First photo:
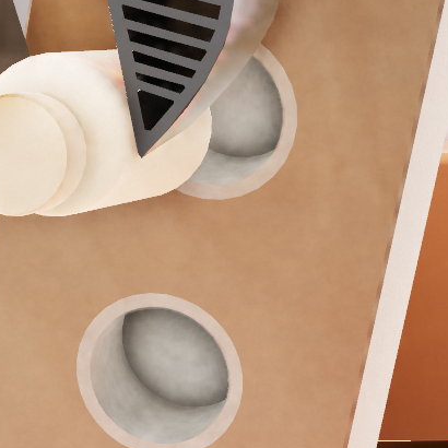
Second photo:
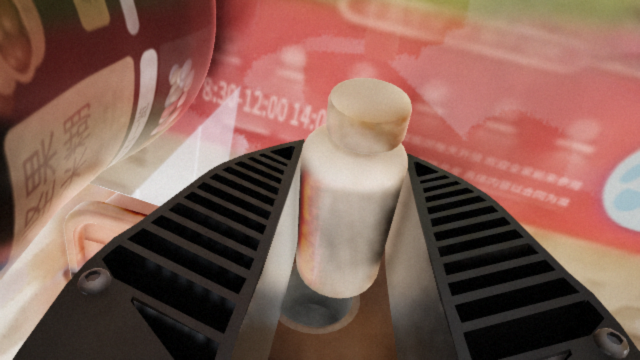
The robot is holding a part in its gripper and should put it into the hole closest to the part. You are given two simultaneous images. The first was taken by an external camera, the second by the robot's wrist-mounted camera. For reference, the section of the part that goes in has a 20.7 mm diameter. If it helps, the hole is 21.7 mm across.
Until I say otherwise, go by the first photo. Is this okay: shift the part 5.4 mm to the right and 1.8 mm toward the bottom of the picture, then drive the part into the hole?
Not yet. Swing the part's tail end 10.9° toward the bottom of the picture, pivoting on its leading end. Then make that move, and guide it straight in.
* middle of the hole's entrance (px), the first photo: [209, 112]
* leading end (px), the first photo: [144, 122]
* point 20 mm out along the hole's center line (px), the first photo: [171, 147]
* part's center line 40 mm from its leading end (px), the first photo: [41, 139]
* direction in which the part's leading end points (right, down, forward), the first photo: [0.25, -0.06, 0.97]
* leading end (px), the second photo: [336, 265]
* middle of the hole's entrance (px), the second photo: [313, 294]
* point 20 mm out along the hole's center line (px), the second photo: [321, 238]
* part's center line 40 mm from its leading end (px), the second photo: [358, 139]
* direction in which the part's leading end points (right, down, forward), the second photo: [-0.07, 0.73, 0.68]
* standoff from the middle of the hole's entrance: 14.8 mm
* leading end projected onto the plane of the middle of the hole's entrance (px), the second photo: [330, 305]
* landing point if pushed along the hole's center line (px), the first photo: [173, 98]
